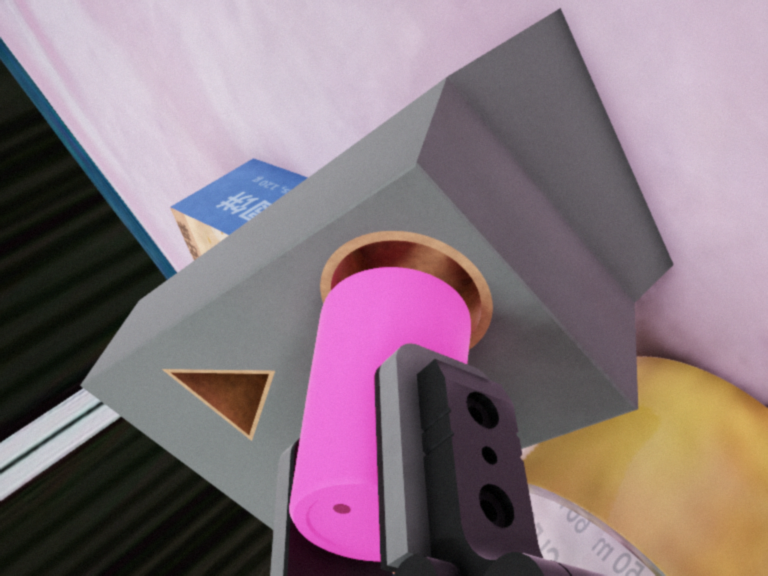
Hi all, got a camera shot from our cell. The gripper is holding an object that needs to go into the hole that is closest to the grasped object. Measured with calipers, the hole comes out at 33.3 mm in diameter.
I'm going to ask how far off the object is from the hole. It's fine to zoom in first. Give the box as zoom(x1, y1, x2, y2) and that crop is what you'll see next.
zoom(170, 160, 580, 570)
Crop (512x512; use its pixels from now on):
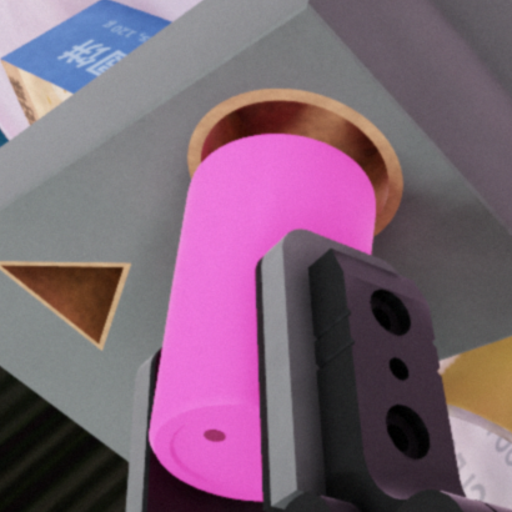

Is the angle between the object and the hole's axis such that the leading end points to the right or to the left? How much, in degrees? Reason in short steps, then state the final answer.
Leading end at (281, 202)
30 mm back along its center line: (265, 350)
If it were straight, that would be at (239, 341)
The difference has a component of 27.4 px to the right
At about 6.81 px/mm, that's 27.4 / 6.81 = 4.0 mm
Its rear end leans asin(4.0 / 30) = 8° that way, so its leading end points to the left
Answer: left, 8°

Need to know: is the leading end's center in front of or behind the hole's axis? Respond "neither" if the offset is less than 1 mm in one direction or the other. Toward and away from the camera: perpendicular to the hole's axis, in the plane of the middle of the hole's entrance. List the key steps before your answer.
Leading end at (281, 202), hole at (293, 177)
Gap along the axis ≈ 5.2 mm
Pushed straight in, it lands at (287, 182)
Its miss has a component of 6.6 px away from the viewer
Scale that way ≈ 4.19 px/mm
Offset = 6.6 / 4.19 = 1.6 mm
Answer: behind

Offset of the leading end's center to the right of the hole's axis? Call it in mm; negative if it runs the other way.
-0.6

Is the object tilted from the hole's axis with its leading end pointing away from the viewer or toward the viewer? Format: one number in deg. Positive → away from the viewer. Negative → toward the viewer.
-1

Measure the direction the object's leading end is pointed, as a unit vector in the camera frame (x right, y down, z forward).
[0.09, -0.69, 0.72]

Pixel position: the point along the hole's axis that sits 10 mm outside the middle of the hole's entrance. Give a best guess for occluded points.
(281, 216)

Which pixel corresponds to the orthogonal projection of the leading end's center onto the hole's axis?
(287, 197)

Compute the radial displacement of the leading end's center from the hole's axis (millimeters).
1.7 mm

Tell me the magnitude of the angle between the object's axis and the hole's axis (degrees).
8°
